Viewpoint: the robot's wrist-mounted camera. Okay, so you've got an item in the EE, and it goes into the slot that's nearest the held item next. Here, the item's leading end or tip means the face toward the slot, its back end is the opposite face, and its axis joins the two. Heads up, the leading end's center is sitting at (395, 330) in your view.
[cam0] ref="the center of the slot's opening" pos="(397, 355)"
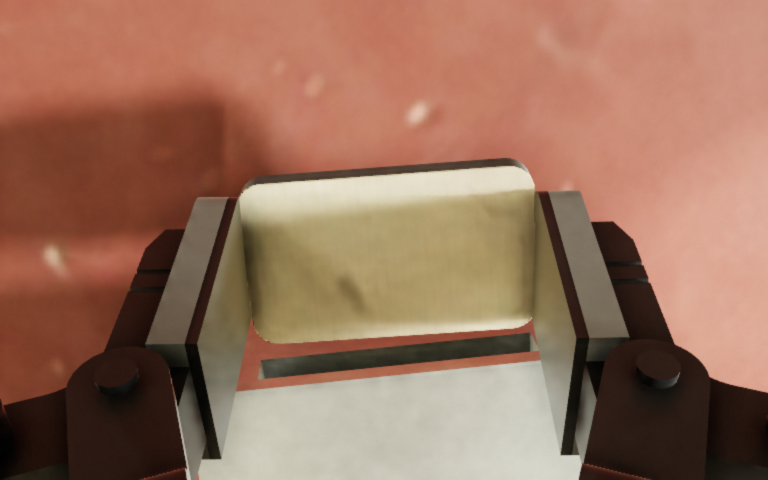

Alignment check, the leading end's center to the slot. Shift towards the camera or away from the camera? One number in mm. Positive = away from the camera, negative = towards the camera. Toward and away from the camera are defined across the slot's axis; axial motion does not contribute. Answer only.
5
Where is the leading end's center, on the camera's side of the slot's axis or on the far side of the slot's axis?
camera's side
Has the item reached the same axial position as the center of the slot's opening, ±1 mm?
no
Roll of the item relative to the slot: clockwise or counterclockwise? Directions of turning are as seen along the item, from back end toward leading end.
clockwise
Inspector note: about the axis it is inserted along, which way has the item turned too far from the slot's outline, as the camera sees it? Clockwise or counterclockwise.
clockwise
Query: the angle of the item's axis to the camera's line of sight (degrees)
62.4°
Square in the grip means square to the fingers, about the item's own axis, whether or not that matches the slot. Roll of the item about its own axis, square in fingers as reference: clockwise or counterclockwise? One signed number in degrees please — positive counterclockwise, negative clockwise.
0.3
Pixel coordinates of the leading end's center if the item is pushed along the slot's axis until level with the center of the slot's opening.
(399, 368)
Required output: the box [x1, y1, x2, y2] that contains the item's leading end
[262, 314, 531, 345]
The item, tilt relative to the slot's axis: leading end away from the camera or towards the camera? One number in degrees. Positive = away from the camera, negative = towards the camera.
0.4
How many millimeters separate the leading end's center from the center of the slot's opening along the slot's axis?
8 mm
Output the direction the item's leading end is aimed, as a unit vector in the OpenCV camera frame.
[0.08, 0.93, 0.37]
